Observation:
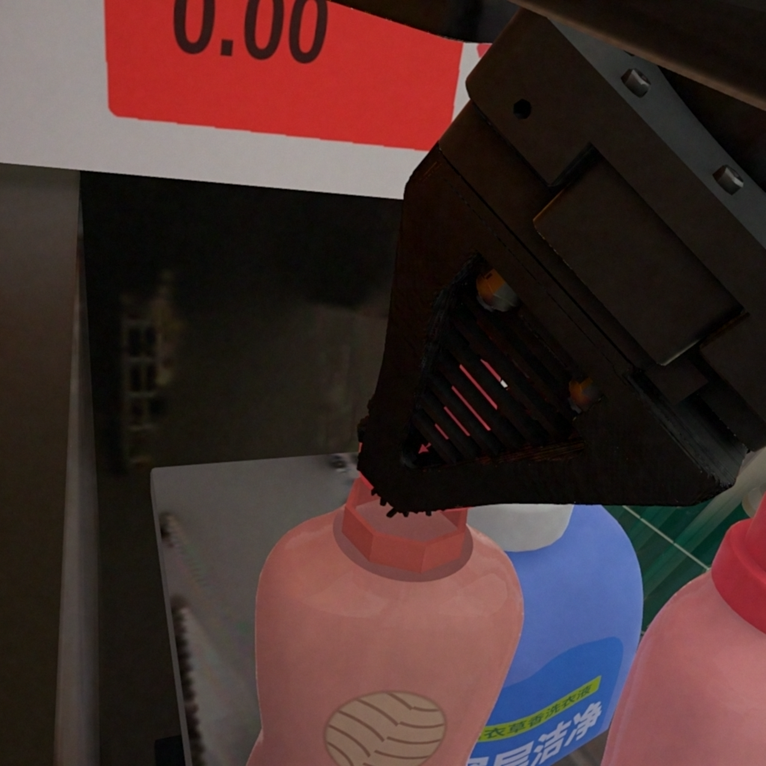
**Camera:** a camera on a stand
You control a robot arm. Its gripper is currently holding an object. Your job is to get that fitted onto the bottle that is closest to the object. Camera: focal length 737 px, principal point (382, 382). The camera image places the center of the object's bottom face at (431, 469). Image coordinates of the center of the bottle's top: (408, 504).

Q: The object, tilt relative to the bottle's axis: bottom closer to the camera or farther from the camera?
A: closer
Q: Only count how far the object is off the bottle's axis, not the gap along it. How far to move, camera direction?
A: 9.7 mm toward the camera.
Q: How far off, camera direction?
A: 9.7 mm too far from the camera.
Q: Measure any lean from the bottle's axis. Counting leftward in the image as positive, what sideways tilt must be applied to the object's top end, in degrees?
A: -5°
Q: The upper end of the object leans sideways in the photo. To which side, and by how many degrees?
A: Left, 5°
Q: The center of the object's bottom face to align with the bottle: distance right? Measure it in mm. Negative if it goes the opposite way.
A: -4.0
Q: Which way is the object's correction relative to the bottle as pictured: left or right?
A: Left
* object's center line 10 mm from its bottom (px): (434, 433)
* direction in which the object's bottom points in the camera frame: [-0.05, 0.91, 0.41]
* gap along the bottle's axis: 4.8 mm
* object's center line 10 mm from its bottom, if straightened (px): (438, 434)
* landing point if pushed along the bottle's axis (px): (428, 485)
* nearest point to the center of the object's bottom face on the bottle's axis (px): (411, 487)
